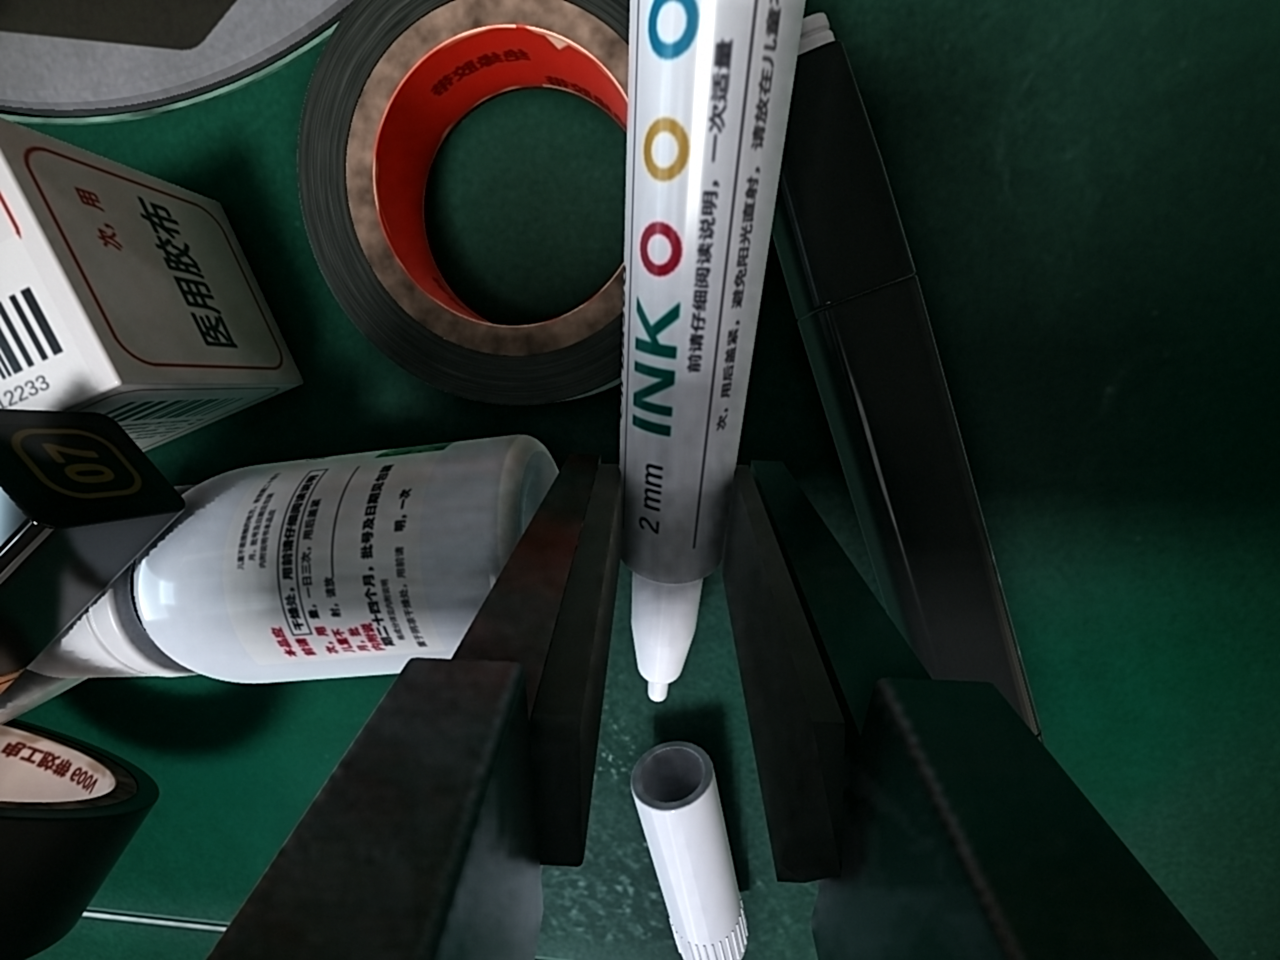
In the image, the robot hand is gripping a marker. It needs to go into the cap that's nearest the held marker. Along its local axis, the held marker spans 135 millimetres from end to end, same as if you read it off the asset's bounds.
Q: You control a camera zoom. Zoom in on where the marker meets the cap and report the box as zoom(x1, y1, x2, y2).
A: zoom(500, 480, 880, 860)
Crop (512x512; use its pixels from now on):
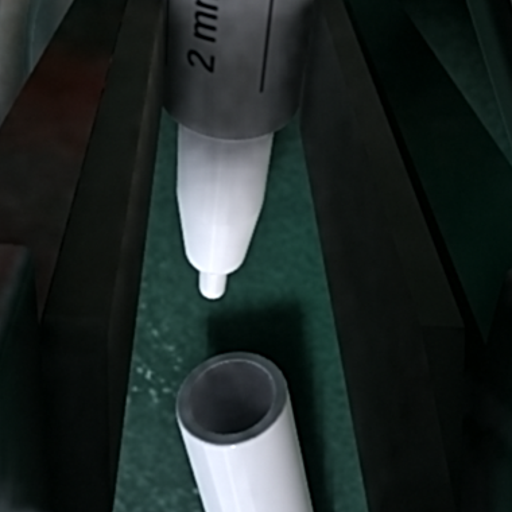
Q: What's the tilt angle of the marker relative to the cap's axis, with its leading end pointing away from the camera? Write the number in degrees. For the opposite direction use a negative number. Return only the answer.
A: 15
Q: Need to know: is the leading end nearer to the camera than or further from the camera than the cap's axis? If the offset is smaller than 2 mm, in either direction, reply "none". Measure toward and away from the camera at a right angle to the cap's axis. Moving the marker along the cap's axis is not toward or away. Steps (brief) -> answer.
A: Leading end at x=211, y=293, cap at x=231, y=395
Gap along the axis ≈ 13.6 mm
Pushed straight in, it lands at x=232, y=375
Its miss has a component of 18.6 px further from the camera
Scale that way ≈ 6.08 px/mm
Offset = 18.6 / 6.08 = 3.1 mm
So: further
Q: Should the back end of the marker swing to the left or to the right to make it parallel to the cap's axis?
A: left
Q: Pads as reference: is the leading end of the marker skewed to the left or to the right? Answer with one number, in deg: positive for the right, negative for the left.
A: -1
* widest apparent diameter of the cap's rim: 87 px
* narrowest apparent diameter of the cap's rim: 70 px
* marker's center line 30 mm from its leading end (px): x=227, y=111
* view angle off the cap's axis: 44°
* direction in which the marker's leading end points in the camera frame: [-0.04, 0.85, 0.52]
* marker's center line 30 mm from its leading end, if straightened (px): x=159, y=83
